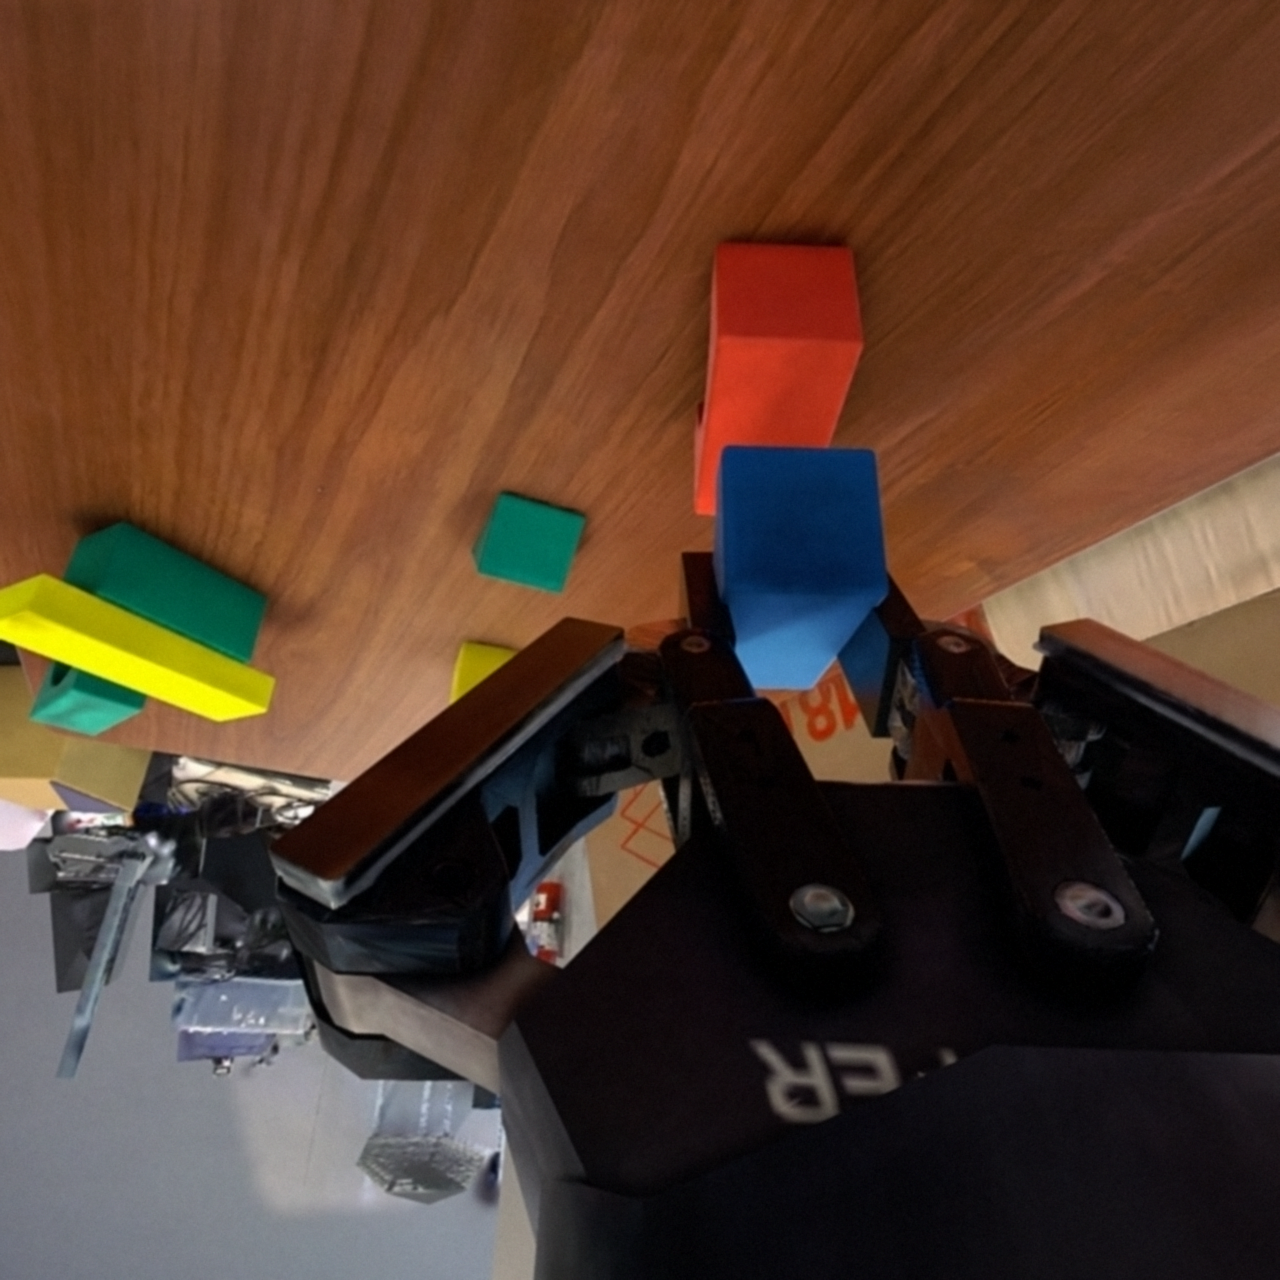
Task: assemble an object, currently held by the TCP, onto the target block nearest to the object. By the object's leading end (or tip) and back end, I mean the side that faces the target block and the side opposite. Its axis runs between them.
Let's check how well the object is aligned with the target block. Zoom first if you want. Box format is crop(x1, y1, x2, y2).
crop(610, 170, 1110, 670)
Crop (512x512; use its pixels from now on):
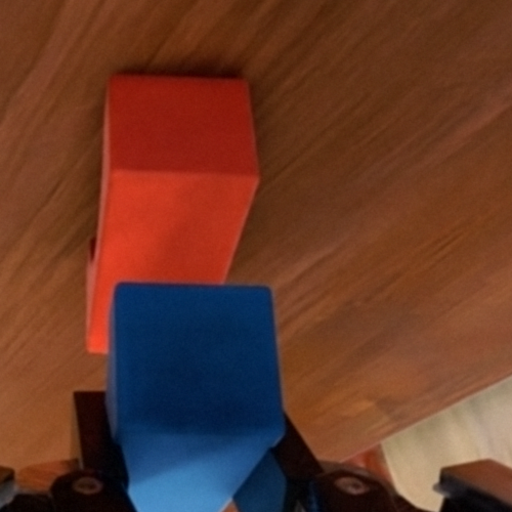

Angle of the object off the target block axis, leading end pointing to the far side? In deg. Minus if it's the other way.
-7

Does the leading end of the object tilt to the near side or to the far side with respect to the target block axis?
Near side

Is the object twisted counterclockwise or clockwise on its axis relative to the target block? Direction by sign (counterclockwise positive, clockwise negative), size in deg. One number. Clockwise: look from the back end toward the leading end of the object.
-1

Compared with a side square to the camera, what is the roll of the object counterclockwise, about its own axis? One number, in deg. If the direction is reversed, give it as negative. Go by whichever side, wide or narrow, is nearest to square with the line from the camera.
-11
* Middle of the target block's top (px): (161, 279)
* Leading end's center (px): (164, 360)
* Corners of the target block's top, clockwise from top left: (109, 172), (262, 178), (199, 359), (85, 354)
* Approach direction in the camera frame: [0.04, -0.89, 0.45]
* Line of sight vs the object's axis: 62 deg
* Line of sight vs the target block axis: 50 deg
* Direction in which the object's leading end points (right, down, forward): [0.02, -0.94, 0.34]
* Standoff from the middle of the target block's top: 22 mm
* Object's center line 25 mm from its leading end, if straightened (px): (169, 463)
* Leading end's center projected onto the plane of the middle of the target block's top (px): (160, 278)
